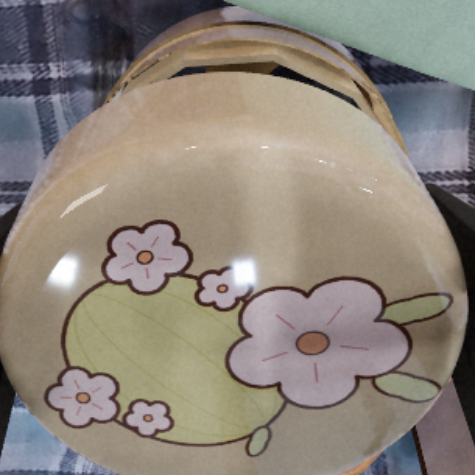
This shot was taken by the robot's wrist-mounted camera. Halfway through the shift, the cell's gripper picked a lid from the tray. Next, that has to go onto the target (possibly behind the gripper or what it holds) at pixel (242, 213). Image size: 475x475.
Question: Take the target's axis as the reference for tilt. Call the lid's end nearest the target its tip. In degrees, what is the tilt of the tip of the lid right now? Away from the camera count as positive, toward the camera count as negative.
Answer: -9°
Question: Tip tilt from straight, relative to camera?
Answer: 9° toward the camera.
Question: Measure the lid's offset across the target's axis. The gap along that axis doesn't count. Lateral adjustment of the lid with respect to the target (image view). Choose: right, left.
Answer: Right
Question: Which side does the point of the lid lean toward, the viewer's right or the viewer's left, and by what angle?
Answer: The viewer's left, 5°
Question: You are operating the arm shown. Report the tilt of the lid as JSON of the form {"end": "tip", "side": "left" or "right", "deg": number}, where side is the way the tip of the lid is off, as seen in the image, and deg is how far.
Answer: {"end": "tip", "side": "left", "deg": 5}
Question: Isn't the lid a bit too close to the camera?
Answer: No
